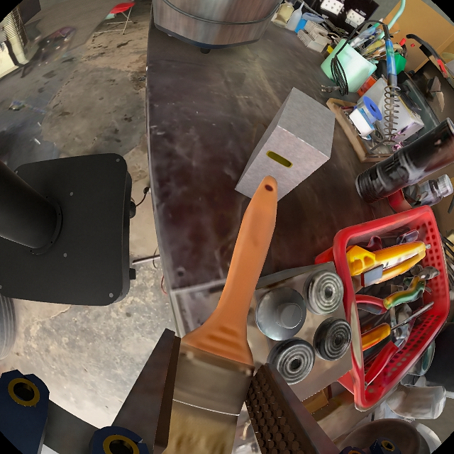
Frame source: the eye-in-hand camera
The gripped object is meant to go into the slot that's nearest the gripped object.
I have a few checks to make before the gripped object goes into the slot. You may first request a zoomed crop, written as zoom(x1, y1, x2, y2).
zoom(190, 130, 330, 270)
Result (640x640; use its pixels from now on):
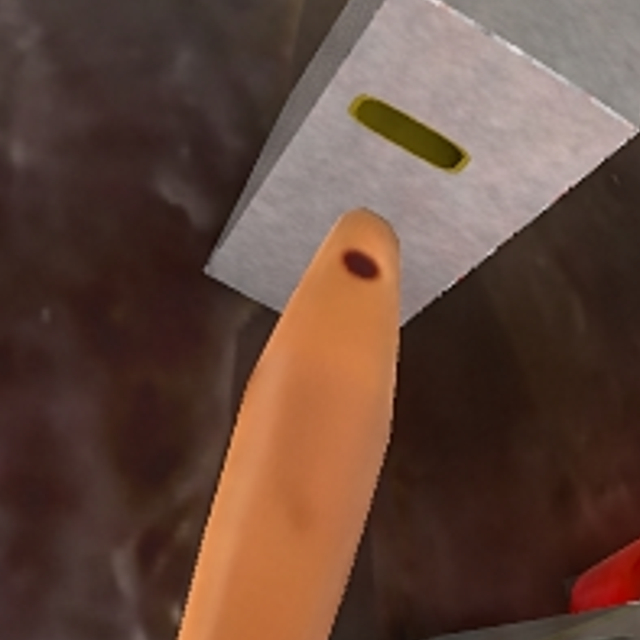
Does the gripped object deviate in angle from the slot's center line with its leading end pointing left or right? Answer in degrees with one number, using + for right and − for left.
-4
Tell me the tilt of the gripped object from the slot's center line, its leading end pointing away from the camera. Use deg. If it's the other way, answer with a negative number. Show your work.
If it were straight, the gripped object would be seen about 53° from end-on
It's seen about 38° from end-on
Its back end leans 53 - 38 = 15° toward the camera, so its leading end points away from the camera
=> +15
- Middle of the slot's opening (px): (409, 134)
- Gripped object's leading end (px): (371, 218)
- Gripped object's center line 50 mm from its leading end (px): (311, 439)
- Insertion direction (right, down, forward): [0.39, -0.86, 0.33]
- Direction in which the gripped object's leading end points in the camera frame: [0.30, -0.75, 0.58]
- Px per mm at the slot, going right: 5.6
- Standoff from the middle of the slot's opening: 18.9 mm
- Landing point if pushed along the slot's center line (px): (400, 141)
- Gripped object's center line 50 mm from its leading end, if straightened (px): (268, 474)
